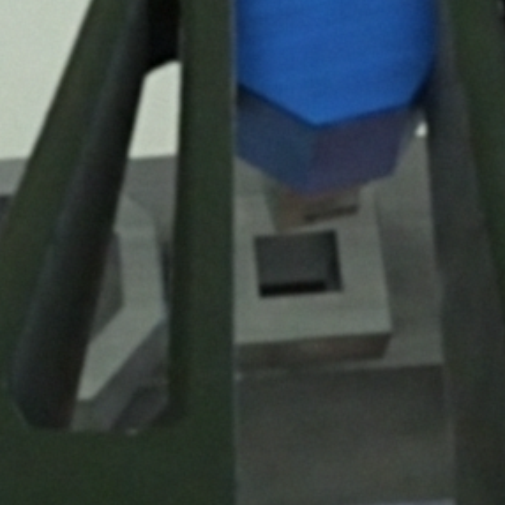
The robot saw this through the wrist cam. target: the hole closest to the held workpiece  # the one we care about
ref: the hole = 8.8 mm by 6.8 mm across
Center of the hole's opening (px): (297, 263)
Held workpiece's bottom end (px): (308, 194)
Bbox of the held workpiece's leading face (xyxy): [258, 153, 359, 235]
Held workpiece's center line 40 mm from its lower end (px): (328, 23)
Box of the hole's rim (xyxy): [252, 228, 344, 299]
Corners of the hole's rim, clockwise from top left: (252, 235), (336, 228), (344, 292), (258, 299)
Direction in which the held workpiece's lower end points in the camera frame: [0.05, 0.38, 0.93]
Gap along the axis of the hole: 21 mm
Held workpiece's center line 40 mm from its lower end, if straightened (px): (336, 17)
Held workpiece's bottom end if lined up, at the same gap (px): (307, 201)
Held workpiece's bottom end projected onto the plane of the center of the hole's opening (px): (298, 257)

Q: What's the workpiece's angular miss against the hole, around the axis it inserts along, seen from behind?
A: 9 degrees counterclockwise

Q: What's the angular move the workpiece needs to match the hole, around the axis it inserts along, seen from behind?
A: 9 degrees clockwise

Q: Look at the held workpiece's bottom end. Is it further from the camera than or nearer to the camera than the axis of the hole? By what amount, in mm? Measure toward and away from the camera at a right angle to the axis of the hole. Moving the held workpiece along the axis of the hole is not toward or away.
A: Further, 1 mm

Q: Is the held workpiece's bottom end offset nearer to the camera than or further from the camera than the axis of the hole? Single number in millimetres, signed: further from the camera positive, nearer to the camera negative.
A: 1

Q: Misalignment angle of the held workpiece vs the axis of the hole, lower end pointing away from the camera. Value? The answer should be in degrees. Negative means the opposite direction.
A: 1
